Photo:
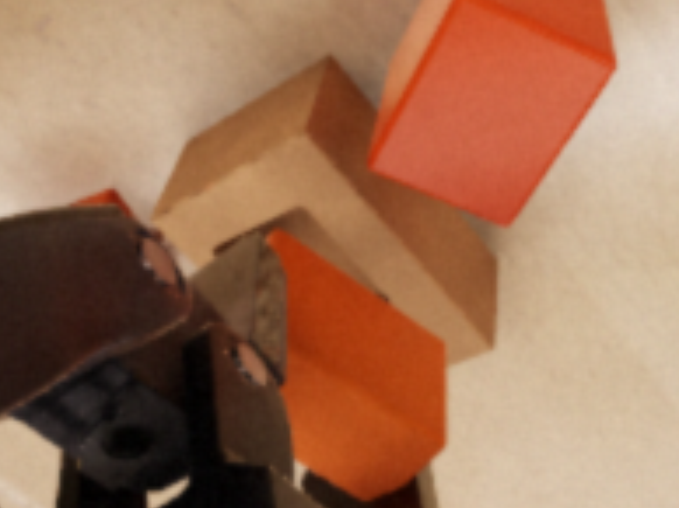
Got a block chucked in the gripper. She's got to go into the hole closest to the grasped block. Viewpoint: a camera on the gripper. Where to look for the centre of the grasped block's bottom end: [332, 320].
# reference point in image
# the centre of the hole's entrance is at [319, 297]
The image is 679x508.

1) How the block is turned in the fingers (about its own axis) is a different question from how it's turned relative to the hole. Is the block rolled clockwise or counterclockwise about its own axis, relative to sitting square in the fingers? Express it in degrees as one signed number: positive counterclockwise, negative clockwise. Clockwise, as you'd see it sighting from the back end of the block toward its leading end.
20
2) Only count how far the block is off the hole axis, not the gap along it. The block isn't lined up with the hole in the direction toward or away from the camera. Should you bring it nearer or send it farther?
Farther
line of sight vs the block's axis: 35°
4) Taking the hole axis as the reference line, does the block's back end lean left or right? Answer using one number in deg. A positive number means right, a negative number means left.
1
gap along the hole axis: 20.5 mm
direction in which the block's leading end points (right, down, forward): [0.10, -0.44, 0.89]
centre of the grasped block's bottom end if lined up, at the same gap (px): [300, 373]
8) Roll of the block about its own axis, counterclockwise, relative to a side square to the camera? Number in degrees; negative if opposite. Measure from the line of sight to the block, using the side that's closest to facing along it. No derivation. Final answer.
-28
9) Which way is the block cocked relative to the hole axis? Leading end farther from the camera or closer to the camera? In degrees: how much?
12° farther
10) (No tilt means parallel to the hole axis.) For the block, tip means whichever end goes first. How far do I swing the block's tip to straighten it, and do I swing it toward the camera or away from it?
12°, toward the camera
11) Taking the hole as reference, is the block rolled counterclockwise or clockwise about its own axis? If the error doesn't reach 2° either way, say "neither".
counterclockwise
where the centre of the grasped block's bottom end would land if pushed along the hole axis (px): [350, 243]
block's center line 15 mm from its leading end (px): [322, 373]
